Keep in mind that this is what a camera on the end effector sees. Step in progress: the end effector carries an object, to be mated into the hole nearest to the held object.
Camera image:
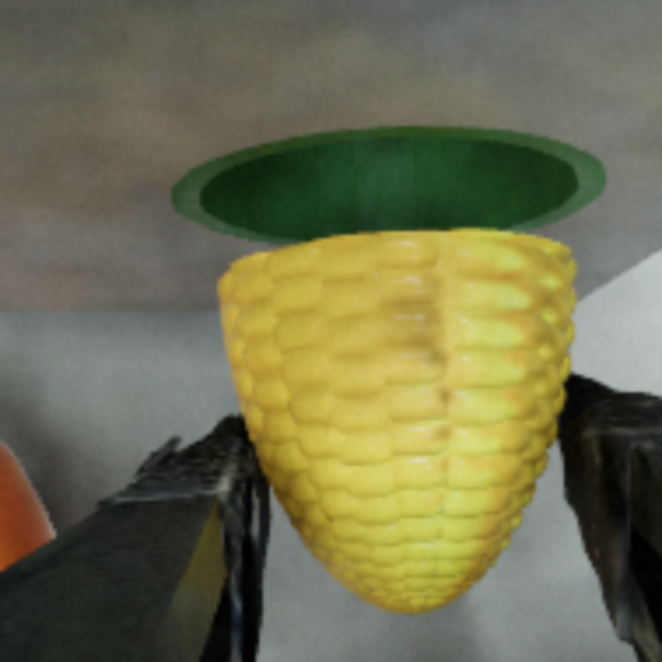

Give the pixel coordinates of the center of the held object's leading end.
(396, 272)
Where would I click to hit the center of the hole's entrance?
(388, 197)
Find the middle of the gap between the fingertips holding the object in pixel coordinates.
(405, 419)
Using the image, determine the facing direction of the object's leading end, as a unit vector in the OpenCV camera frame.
[-0.05, -0.98, 0.17]
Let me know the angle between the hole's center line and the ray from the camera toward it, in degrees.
74°
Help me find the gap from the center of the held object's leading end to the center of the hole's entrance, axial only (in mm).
7.3 mm
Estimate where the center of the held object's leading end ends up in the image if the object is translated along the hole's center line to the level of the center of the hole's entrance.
(394, 210)
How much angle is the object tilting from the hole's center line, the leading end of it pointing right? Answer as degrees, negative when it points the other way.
-1
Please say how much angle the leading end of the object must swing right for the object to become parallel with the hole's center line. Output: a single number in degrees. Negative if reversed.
+1
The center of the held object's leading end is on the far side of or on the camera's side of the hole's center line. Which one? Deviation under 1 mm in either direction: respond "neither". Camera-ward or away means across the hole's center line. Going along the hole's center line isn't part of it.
Far side
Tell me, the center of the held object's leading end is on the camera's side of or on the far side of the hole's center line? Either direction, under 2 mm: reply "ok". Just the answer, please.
Far side
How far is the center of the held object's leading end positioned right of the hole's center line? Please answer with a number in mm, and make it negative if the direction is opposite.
+0.5
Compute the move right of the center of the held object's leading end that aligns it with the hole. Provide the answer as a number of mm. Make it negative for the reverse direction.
-0.5
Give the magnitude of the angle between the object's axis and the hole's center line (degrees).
1°
